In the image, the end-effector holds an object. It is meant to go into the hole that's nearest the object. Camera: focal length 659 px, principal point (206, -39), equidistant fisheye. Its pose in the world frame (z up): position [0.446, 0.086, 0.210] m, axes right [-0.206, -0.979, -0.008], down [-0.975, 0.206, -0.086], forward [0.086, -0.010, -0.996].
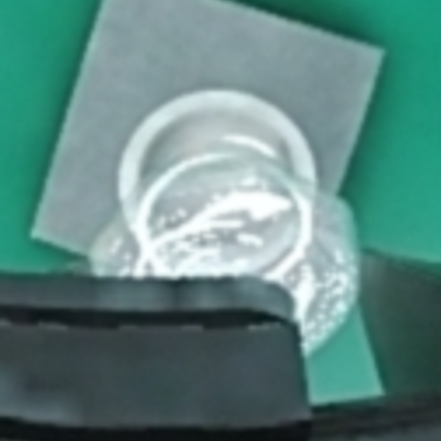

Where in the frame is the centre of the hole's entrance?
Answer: (217, 187)
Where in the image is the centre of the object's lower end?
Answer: (222, 200)
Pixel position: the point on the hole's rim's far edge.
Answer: (221, 264)
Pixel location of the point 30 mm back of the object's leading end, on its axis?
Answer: (227, 264)
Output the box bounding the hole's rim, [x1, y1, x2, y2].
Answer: [134, 106, 300, 264]
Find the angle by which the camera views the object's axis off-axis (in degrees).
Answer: 33 degrees
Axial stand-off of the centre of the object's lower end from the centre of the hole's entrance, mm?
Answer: Hard to tell from nearly end-on: about 0 to 18 mm. A look from the side would help.
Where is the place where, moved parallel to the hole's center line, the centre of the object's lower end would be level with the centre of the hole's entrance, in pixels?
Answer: (222, 194)
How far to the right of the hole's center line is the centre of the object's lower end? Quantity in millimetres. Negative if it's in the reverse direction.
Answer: 1
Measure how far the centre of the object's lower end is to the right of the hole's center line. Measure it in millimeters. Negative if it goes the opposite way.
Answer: 1
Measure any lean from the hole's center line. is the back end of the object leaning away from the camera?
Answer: yes
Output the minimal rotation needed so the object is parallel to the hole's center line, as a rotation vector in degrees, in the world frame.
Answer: [2, 17, 0]
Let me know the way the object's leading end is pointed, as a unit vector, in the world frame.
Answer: [0.29, -0.03, -0.96]
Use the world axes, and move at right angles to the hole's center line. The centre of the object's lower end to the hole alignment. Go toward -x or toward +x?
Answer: +x
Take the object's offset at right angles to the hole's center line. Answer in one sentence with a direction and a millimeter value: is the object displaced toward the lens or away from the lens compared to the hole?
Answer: It is displaced 2 mm away from the lens.
